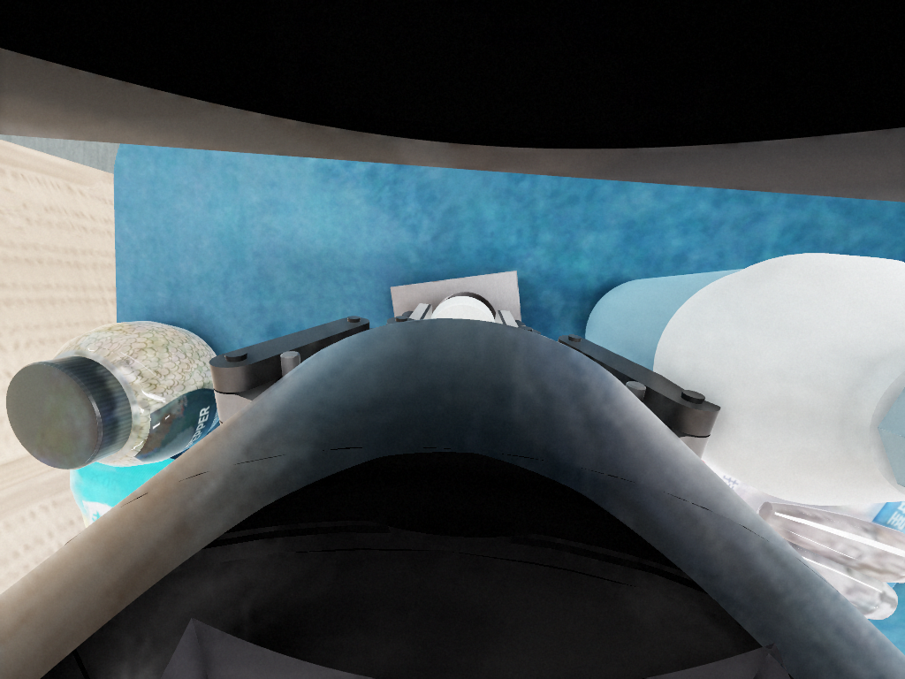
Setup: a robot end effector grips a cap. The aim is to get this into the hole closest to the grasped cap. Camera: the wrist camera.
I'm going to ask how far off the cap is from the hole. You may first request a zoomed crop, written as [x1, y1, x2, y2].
[390, 260, 520, 390]
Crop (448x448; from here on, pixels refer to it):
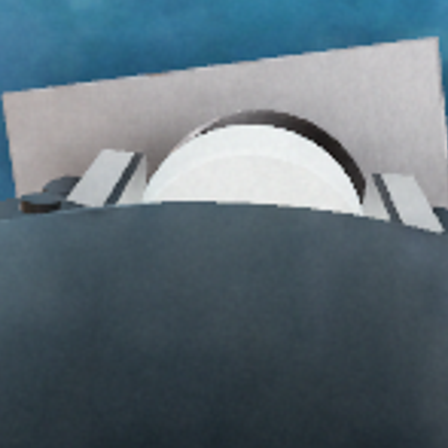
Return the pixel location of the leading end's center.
(249, 238)
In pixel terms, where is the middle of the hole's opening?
(258, 225)
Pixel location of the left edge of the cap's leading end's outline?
(135, 239)
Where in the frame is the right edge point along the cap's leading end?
(364, 236)
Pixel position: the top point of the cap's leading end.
(250, 124)
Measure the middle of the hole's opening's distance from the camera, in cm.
18.7 cm
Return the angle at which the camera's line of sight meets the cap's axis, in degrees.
17°
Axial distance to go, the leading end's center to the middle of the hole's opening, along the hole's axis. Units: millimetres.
Unclear when looking along the axis: probably 0 to 16 mm. A side view would help.
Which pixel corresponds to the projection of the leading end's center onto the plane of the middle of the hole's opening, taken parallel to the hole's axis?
(258, 229)
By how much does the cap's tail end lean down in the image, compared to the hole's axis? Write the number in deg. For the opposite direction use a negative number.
10
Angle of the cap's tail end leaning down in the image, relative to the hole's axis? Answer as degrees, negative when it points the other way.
10
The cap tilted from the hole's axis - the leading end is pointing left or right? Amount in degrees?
left, 6°
